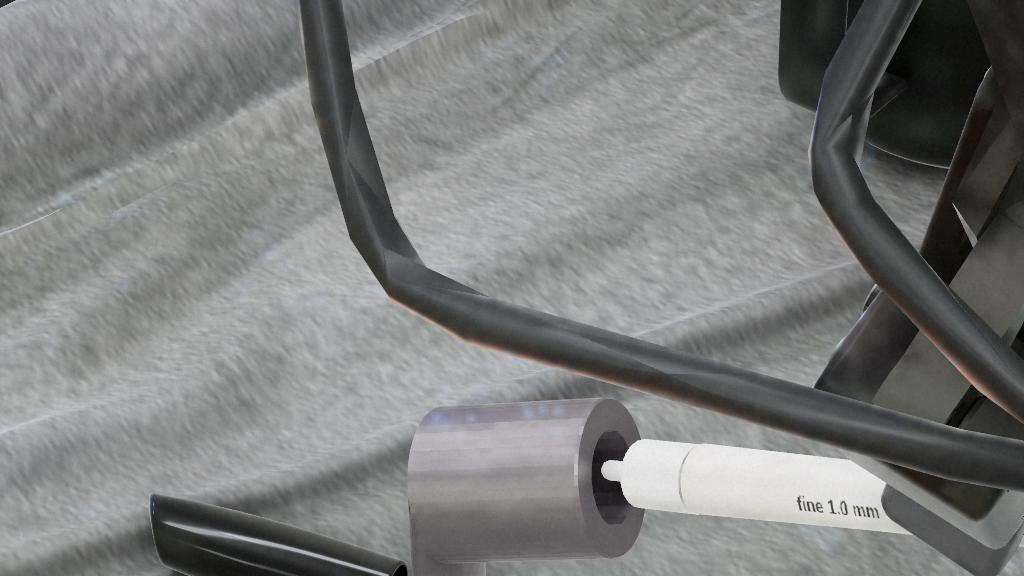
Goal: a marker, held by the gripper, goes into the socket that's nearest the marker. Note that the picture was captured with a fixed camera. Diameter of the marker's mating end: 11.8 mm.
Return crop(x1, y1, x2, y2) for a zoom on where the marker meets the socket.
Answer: crop(500, 186, 890, 576)
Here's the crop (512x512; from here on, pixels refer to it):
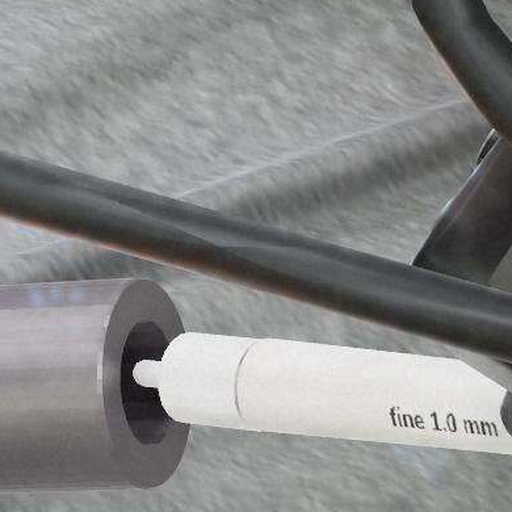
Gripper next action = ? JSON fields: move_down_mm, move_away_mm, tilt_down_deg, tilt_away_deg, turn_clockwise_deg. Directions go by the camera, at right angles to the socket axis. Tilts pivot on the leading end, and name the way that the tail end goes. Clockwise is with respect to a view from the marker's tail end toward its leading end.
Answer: {"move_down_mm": 1.5, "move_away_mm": 7.1, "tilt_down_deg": -7, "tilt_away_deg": 14, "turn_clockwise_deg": 0}
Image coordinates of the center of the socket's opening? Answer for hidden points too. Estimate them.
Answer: (148, 383)
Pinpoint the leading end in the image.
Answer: (136, 372)
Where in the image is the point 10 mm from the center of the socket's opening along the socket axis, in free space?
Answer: (216, 380)
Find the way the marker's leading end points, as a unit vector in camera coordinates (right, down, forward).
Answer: [-0.75, -0.04, 0.66]
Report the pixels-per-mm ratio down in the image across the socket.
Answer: 7.5
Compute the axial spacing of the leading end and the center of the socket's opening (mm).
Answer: 1.7 mm
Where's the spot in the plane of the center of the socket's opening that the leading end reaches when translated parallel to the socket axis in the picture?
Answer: (124, 372)
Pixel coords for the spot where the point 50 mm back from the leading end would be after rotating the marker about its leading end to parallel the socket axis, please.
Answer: (490, 357)
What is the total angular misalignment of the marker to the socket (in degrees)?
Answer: 15 degrees
